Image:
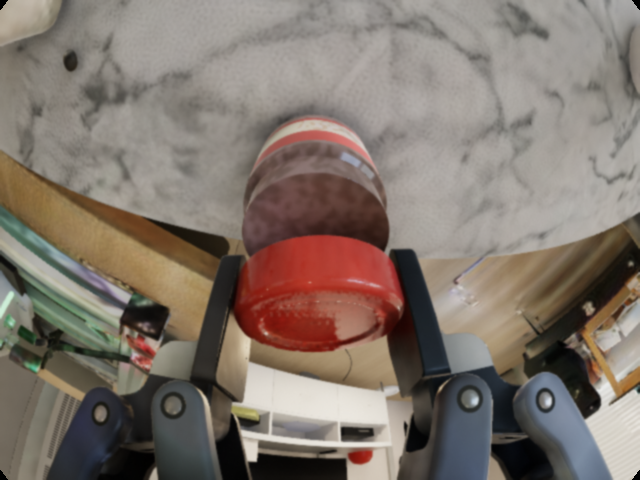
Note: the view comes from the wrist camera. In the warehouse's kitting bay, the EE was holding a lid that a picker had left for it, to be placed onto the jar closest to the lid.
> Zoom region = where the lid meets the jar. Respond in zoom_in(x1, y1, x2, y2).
zoom_in(180, 70, 500, 390)
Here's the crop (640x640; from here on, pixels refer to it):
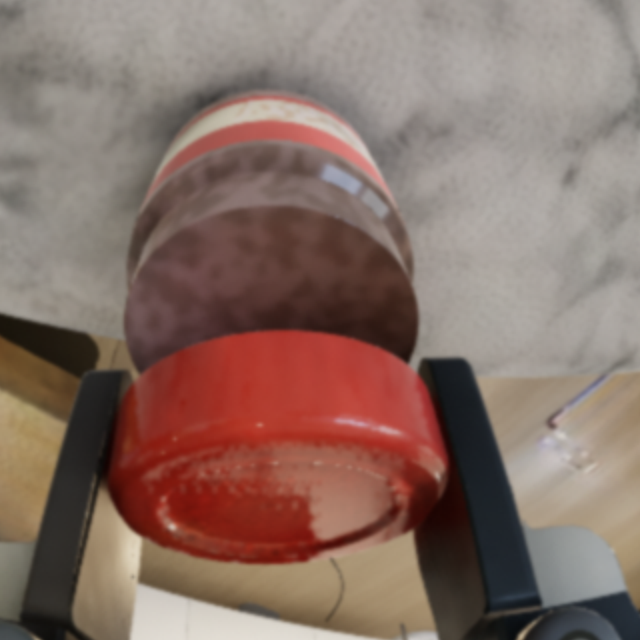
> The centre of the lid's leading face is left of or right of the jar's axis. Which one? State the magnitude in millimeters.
0.3 mm right
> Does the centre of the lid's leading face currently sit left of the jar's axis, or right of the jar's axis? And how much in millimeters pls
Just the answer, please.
0.3 mm right
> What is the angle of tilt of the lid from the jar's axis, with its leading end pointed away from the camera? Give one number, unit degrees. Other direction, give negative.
-10
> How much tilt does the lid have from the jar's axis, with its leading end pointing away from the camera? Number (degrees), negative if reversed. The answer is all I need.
-10
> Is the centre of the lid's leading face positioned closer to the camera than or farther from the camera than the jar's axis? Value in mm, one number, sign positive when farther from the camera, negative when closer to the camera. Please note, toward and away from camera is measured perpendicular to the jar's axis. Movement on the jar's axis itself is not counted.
11.8
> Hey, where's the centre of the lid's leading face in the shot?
x=275, y=433
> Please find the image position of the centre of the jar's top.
x=271, y=342
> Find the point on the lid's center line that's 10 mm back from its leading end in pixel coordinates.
x=279, y=498
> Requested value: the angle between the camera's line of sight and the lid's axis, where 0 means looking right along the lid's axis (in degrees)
59
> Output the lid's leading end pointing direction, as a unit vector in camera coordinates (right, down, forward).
[-0.04, -0.76, 0.65]
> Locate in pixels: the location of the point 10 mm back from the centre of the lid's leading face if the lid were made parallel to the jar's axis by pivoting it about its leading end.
x=277, y=491
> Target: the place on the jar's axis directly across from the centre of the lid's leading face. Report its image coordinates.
x=272, y=371
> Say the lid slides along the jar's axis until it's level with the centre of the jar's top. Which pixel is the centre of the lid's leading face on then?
x=275, y=403
